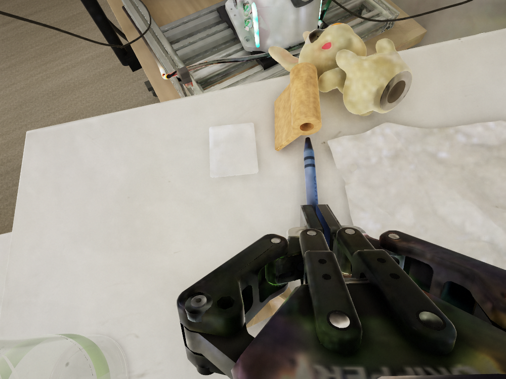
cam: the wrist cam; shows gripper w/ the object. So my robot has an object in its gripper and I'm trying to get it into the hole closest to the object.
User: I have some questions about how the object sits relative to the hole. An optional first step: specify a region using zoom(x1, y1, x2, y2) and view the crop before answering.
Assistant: zoom(250, 100, 350, 200)
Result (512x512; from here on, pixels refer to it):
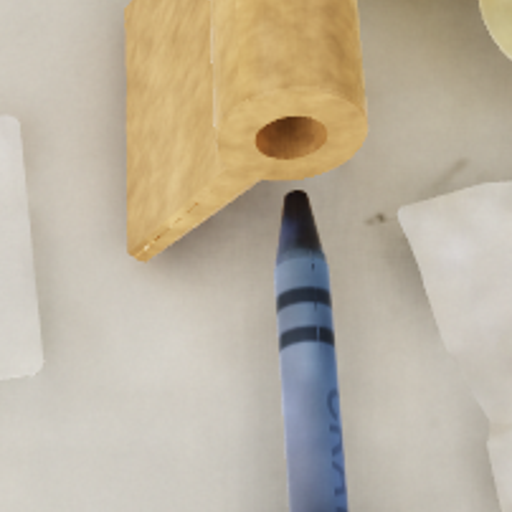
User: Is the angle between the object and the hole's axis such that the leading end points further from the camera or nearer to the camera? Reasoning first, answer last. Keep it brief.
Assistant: If it were straight, the object would be seen about 57° from end-on
It's seen about 60° from end-on
Its tail end leans 60 - 57 = 3° further from the camera, so its leading end points nearer to the camera
Answer: nearer
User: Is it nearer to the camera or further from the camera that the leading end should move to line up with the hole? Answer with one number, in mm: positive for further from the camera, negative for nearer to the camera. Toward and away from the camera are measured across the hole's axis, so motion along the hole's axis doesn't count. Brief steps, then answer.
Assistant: Leading end at (295, 194), hole at (291, 138)
Gap along the axis ≈ 4.0 mm
Pushed straight in, it lands at (294, 171)
Its miss has a component of 33.4 px further from the camera
Scale that way ≈ 3.99 px/mm
Offset = 33.4 / 3.99 = 8.4 mm
Answer: -8.4
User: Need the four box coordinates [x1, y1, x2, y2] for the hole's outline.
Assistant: [254, 116, 327, 159]
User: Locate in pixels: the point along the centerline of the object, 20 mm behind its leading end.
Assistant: (304, 317)
